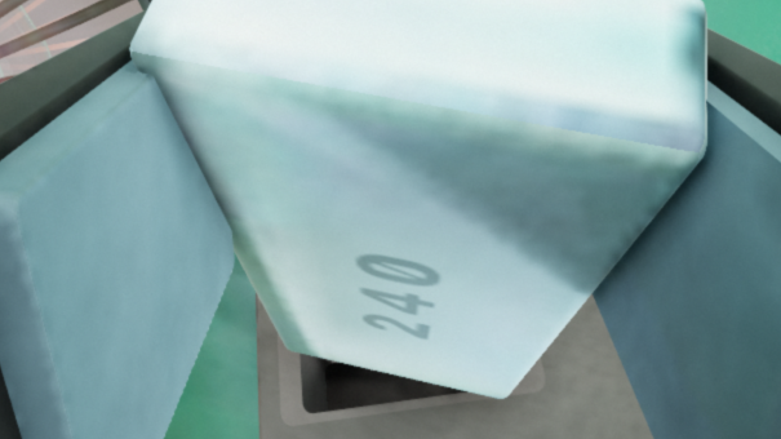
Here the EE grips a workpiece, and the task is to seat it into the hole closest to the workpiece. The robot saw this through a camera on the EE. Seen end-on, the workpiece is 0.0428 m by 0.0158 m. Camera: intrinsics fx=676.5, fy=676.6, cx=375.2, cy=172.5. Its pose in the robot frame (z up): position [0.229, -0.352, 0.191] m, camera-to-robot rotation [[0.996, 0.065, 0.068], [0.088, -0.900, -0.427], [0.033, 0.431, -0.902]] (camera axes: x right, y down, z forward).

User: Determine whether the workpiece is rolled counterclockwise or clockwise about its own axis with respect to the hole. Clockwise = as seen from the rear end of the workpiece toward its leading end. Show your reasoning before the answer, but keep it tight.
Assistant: Across its leading end, its midline runs from [294, 311] to [513, 360]
Matched to the hole, that would run from [290, 348] to [511, 322]
So it's rolled about 19° clockwise
Answer: clockwise
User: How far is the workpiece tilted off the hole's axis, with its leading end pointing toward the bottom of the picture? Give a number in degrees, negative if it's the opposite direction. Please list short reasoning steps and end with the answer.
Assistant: Leading end at [401, 335]
50 mm back along its center line: [407, 230]
If it were straight, that would be at [371, 228]
The difference has a component of 3.0 px toward the bottom of the picture
At about 7.22 px/mm, that's 3.0 / 7.22 = 0.4 mm
Its rear end leans asin(0.4 / 50) = 0° that way
Answer: 0
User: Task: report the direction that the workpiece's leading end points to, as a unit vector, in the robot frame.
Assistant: [0.11, -0.80, -0.59]
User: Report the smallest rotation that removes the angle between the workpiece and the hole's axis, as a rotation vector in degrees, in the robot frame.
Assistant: [0, -3, 4]
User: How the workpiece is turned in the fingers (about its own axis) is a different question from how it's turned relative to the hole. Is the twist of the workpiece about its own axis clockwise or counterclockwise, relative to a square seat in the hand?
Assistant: clockwise
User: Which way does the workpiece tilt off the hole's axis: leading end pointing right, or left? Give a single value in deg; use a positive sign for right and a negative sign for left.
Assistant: -5
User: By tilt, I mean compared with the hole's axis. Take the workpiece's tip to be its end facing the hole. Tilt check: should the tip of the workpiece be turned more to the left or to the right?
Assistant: right
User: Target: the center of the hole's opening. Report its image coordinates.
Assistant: [406, 355]
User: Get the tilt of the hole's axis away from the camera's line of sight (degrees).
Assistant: 14°
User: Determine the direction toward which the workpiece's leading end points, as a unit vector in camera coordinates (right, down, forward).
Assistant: [0.02, 0.48, 0.88]
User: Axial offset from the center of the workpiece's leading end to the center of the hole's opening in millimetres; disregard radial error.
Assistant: Hard to tell from nearly end-on: about 6 to 22 mm. A look from the side would settle it.
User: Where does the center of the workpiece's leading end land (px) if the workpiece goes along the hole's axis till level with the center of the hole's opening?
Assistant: [406, 353]
